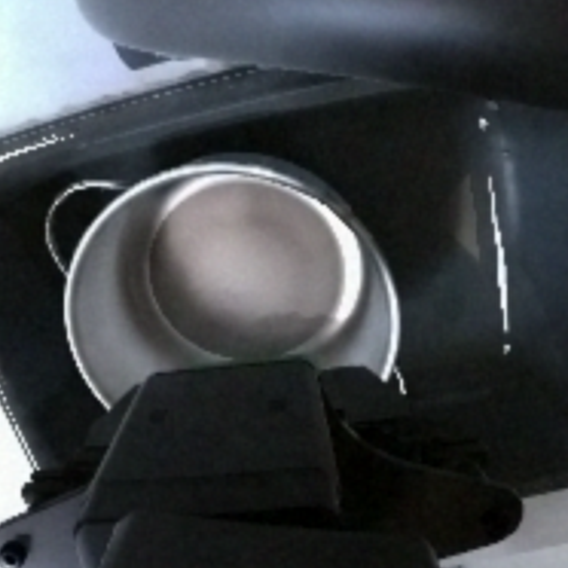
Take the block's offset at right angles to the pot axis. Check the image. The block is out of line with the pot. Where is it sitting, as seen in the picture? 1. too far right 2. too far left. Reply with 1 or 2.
1
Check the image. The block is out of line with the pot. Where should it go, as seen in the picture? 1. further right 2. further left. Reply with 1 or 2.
2
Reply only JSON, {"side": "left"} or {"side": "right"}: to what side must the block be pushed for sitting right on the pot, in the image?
{"side": "left"}
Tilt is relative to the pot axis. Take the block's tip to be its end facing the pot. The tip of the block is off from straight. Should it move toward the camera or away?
toward
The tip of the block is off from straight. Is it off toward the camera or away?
away
